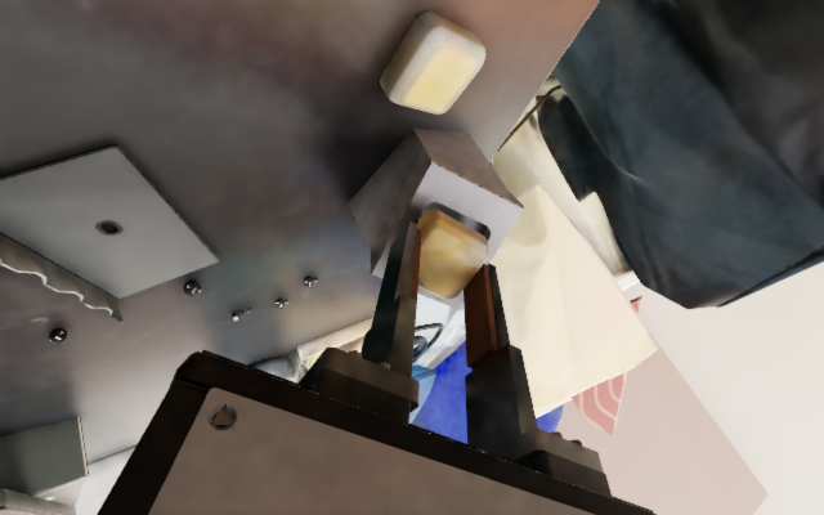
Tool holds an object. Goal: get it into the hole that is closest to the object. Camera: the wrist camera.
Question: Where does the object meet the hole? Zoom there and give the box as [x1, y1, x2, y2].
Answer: [340, 150, 510, 320]
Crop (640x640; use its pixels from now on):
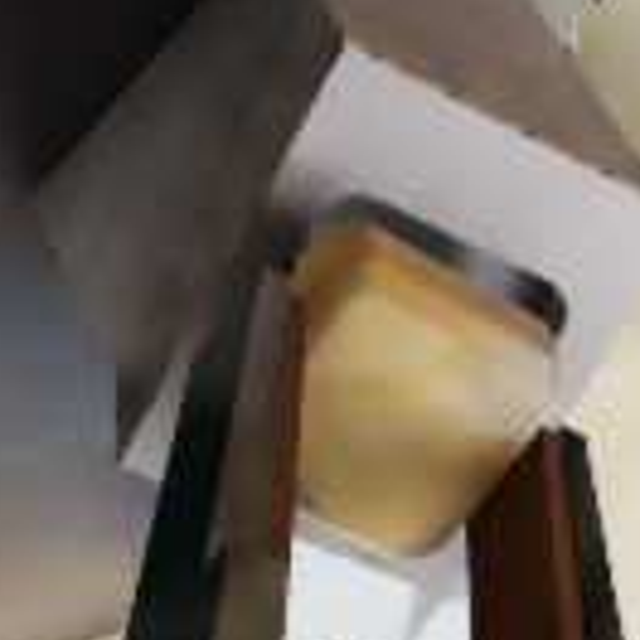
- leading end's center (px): (378, 376)
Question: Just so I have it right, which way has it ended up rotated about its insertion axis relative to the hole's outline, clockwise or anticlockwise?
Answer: Clockwise
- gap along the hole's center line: 3.4 mm
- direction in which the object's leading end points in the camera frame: [-0.06, -0.50, 0.87]
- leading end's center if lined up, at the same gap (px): (397, 371)
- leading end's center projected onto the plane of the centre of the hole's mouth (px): (374, 364)
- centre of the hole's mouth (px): (393, 359)
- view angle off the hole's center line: 27 degrees
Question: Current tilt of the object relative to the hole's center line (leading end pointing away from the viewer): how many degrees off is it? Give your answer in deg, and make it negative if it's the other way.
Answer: -2
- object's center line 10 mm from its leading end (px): (388, 418)
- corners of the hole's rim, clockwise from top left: (337, 179), (584, 297), (442, 519), (204, 420)
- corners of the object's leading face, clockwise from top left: (337, 202), (568, 331), (414, 530), (191, 421)
